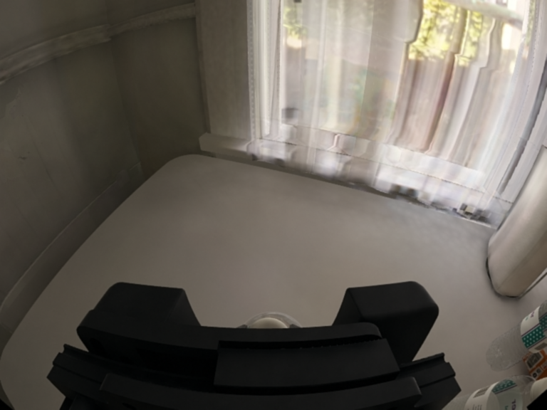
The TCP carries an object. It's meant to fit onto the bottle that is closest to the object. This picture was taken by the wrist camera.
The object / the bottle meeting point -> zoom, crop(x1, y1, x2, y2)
crop(240, 280, 340, 380)
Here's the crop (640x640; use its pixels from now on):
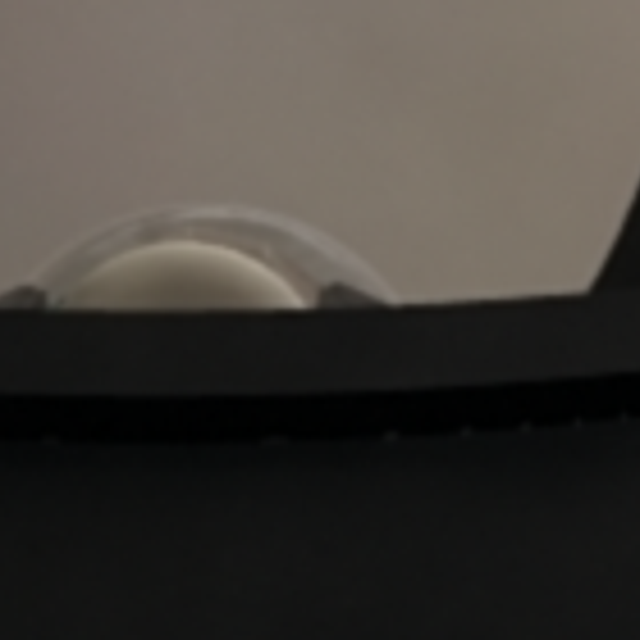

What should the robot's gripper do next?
Swing the object's tail end 23° away from the camera, pivoting on its leading end. Move the object 2 mm right and 10 mm away from the camera. Then slide it straight on.
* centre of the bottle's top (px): (204, 317)
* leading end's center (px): (182, 376)
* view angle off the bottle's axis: 20°
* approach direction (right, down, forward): [-0.01, 0.75, 0.66]
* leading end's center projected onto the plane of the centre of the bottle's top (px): (183, 399)
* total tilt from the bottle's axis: 23°
